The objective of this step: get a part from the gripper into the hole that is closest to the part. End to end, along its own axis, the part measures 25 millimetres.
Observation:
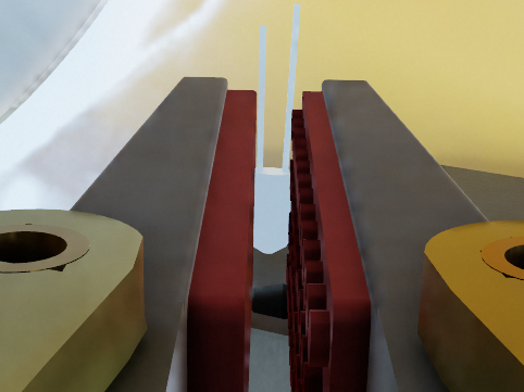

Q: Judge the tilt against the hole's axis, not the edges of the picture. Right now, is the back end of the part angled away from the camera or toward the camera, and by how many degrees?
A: Away from the camera, 11 degrees

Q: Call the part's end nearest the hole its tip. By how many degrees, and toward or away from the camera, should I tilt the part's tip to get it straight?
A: 11 degrees, away from the camera.

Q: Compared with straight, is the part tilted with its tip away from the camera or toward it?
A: It's tilted with its tip toward the camera.

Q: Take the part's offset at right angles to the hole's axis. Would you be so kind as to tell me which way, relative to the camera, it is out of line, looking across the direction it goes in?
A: Toward the camera

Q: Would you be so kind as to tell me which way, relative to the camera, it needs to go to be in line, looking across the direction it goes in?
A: Away from the camera

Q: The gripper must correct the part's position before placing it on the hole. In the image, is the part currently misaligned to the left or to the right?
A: To the left

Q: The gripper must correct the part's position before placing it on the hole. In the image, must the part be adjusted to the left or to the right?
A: To the right

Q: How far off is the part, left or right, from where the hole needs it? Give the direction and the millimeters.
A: 2 mm left
